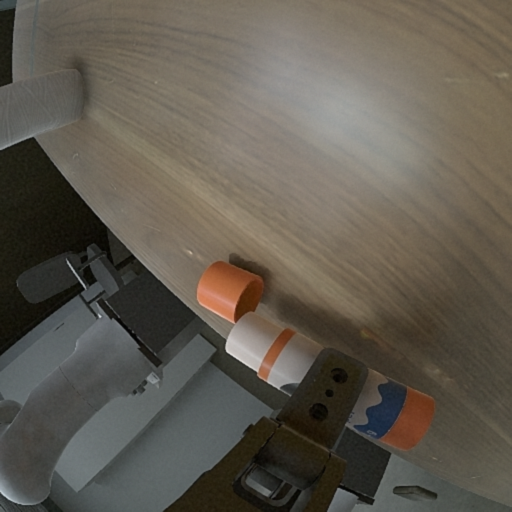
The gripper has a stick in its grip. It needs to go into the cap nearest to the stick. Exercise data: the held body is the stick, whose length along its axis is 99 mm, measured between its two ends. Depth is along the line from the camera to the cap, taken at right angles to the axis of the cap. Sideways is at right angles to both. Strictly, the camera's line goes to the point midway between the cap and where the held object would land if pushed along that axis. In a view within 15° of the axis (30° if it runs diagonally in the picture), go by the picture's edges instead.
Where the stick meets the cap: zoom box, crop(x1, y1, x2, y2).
crop(140, 210, 440, 510)
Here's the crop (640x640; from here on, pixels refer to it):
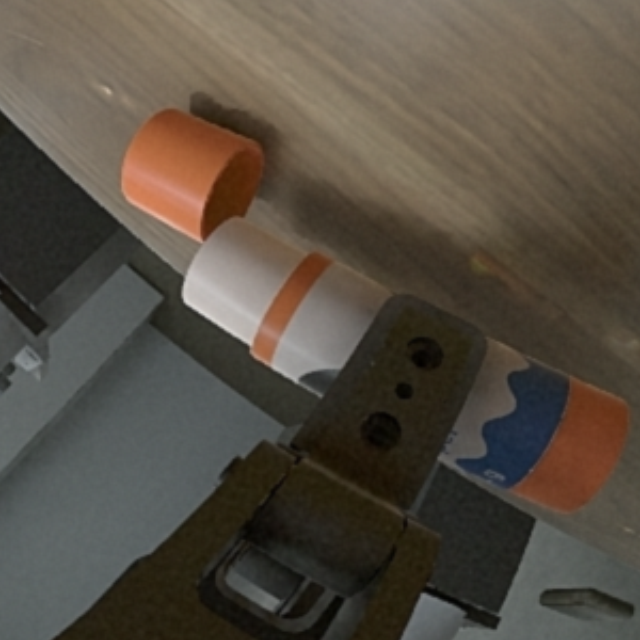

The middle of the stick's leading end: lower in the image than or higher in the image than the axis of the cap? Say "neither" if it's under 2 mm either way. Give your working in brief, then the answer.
Leading end at (215, 261), cap at (234, 195)
Gap along the axis ≈ 3.4 mm
Pushed straight in, it lands at (203, 255)
Its miss has a component of 67.6 px down in the image
Scale that way ≈ 4.13 px/mm
Offset = 67.6 / 4.13 = 16.4 mm
So: lower

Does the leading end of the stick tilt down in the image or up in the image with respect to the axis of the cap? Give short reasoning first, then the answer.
Leading end at (215, 261)
50 mm back along its center line: (403, 368)
If it were straight, that would be at (409, 356)
The difference has a component of 13.5 px down in the image
At about 4.59 px/mm, that's 13.5 / 4.59 = 2.9 mm
Its rear end leans asin(2.9 / 50) = 3° that way, so its leading end points up in the image
So: up

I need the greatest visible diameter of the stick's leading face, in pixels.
102 px

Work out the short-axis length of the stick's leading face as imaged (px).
37 px

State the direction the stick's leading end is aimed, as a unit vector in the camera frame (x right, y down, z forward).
[-0.82, -0.38, 0.44]
